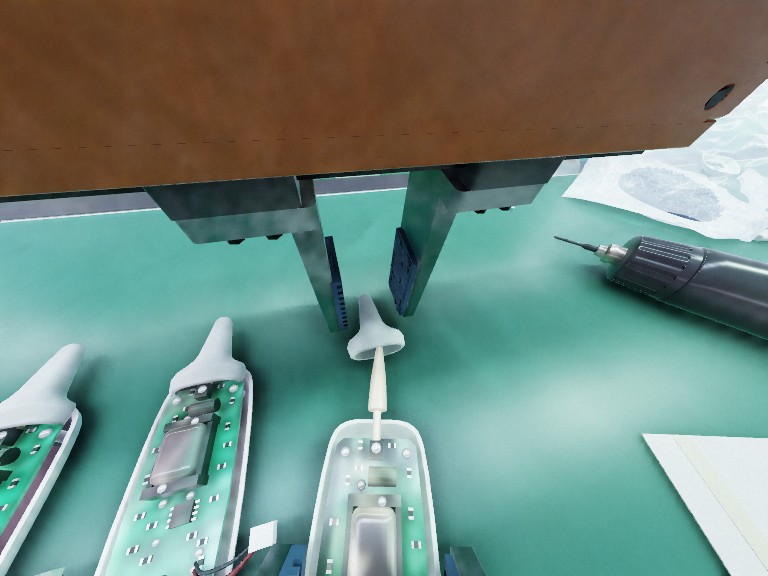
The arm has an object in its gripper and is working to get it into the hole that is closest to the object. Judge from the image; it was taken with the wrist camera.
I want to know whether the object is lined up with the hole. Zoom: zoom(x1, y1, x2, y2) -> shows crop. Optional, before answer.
zoom(320, 300, 440, 420)
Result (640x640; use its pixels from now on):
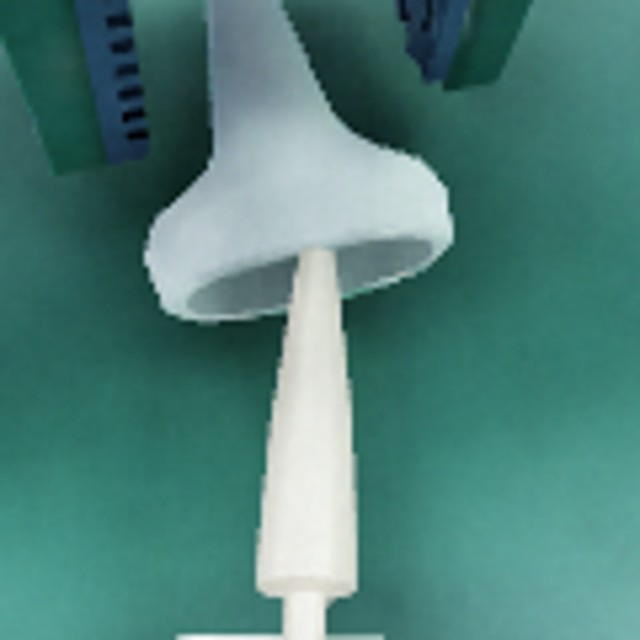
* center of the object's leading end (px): (316, 255)
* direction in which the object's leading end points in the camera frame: [0.02, -0.75, 0.66]
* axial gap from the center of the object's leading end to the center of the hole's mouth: 2 mm
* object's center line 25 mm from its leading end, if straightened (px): (404, 581)
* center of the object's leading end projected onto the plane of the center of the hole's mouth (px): (311, 236)
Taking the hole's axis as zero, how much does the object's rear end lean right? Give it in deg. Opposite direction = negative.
-16
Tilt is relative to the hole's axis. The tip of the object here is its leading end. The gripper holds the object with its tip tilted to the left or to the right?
The tip is tilted to the right.
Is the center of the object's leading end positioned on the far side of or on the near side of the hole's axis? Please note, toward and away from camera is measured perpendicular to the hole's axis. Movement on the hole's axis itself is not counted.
near side
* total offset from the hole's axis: 7 mm
